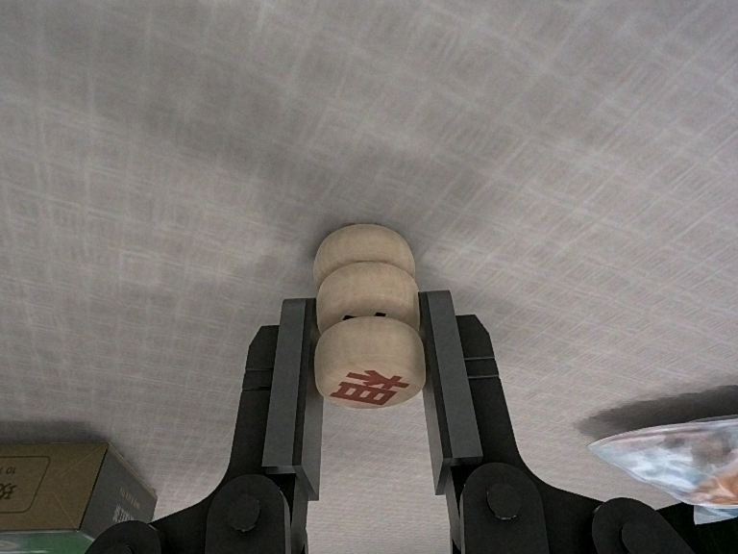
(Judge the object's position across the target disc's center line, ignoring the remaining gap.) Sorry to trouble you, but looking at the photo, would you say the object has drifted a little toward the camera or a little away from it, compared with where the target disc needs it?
away
